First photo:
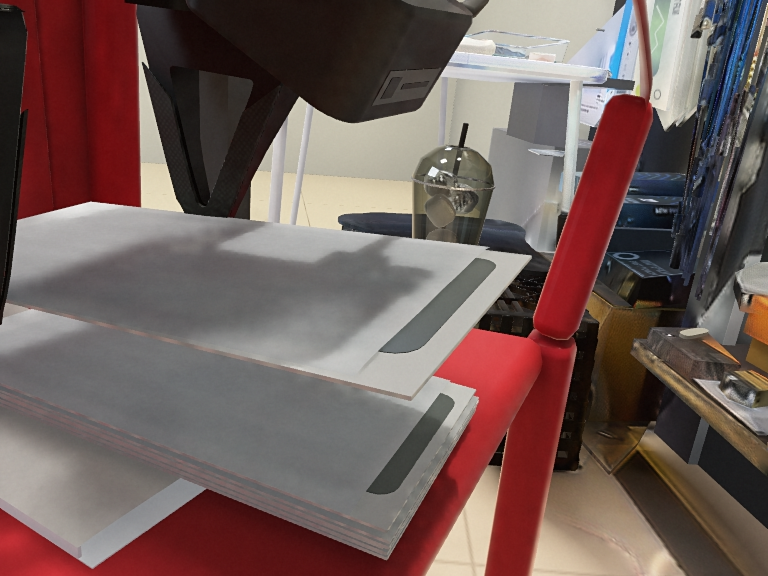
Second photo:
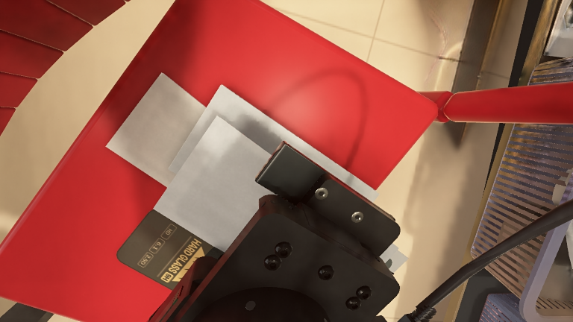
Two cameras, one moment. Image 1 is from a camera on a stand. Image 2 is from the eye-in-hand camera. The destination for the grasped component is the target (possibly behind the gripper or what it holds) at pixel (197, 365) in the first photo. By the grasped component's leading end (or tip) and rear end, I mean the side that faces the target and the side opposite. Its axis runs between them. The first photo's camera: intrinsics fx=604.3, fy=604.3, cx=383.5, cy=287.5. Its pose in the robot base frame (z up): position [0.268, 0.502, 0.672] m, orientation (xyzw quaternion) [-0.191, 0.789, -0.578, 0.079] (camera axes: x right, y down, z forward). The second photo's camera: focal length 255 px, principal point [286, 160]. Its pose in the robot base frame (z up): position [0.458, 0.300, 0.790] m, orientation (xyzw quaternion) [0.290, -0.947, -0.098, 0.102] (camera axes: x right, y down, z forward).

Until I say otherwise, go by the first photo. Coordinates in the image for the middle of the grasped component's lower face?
[188, 262]

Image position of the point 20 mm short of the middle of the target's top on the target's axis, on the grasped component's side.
[197, 311]

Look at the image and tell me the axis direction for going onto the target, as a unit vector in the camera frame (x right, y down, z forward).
[-0.10, 0.94, 0.32]

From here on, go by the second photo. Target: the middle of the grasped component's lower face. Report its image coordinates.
[286, 233]

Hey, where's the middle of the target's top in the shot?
[280, 181]

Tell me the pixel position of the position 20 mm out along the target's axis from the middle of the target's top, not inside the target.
[283, 189]

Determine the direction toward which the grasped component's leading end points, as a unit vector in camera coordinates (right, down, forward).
[-0.02, -0.26, 0.97]

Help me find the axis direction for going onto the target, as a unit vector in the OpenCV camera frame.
[-0.14, -0.24, 0.96]

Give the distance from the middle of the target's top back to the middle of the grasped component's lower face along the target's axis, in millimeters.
45.5

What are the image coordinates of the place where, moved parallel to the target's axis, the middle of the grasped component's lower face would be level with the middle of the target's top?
[279, 208]

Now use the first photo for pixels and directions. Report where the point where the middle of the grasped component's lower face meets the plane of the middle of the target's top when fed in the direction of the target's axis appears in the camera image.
[188, 402]

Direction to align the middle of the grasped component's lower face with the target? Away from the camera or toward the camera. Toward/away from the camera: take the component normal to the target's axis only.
away

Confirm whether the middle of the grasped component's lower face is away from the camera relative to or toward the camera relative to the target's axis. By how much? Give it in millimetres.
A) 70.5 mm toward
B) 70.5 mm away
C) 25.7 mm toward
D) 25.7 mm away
C

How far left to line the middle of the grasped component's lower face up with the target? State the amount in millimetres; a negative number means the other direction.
-2.8

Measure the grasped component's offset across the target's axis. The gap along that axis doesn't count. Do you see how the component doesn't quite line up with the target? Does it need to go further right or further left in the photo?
It needs to go further right.

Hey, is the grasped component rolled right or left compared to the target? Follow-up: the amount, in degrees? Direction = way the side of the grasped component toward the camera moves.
3.1° left

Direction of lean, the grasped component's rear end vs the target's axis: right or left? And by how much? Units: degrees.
7.0° left

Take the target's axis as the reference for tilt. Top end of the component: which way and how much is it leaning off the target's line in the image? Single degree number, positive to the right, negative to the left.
-7.0°

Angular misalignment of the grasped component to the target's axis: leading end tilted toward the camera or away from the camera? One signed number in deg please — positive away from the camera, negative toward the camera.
0.3

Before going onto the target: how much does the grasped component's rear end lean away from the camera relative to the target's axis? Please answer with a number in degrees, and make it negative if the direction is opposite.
-0.3

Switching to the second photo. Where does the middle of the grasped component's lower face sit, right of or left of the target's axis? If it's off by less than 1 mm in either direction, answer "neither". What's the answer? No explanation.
left

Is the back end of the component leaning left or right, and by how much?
Left, 7.0°

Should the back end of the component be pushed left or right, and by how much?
Right, 7.0°
